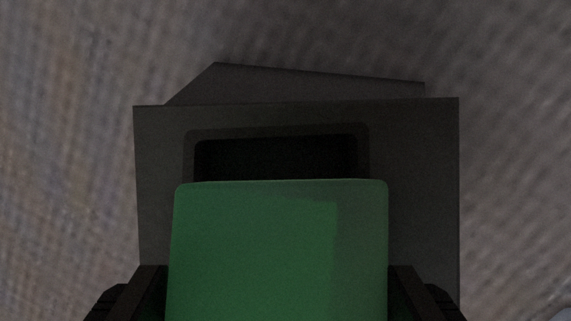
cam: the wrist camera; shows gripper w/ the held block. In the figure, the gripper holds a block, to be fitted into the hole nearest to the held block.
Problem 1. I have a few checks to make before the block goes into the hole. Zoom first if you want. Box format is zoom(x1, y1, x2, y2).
zoom(150, 31, 440, 321)
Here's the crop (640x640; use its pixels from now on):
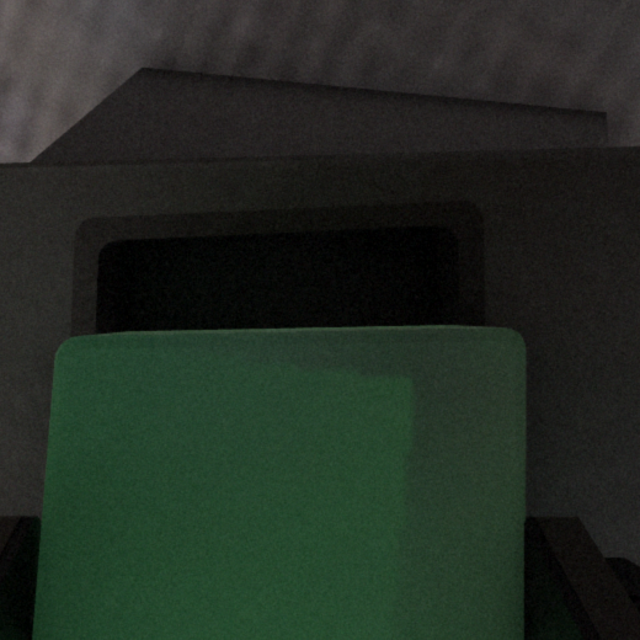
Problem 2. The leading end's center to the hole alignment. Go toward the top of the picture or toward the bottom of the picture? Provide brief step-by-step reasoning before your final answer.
Leading end at (275, 499), hole at (271, 406)
Gap along the axis ≈ 3.1 mm
Pushed straight in, it lands at (275, 494)
Its miss has a component of 88.7 px toward the bottom of the picture
Scale that way ≈ 6.48 px/mm
Offset = 88.7 / 6.48 = 13.7 mm
=> up
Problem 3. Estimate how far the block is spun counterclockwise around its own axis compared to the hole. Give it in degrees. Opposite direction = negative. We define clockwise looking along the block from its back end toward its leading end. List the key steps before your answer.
Across its leading end, its midline runs from (86, 500) to (463, 499)
Matched to the hole, that would run from (87, 506) to (463, 493)
So it's rolled about 2° clockwise
=> -2
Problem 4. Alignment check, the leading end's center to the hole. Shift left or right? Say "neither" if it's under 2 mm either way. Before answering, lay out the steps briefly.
Leading end at (275, 499), hole at (271, 406)
Gap along the axis ≈ 3.1 mm
Pushed straight in, it lands at (275, 494)
Its miss has a component of 4.2 px right
Scale that way ≈ 6.56 px/mm
Offset = 4.2 / 6.56 = 0.6 mm
=> neither
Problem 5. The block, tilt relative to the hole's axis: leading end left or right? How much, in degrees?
0°
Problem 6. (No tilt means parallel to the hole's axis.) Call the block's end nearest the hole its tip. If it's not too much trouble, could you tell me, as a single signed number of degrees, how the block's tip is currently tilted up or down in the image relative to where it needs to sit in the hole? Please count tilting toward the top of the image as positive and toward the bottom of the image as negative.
-5°
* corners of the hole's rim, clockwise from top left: (76, 236), (457, 225), (463, 571), (90, 585)
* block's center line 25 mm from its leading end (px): (276, 528)
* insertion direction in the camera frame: [-0.03, -0.08, 1.00]
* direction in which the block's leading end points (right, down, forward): [-0.02, 0.02, 1.00]
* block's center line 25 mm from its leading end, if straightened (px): (278, 545)
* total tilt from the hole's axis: 5°
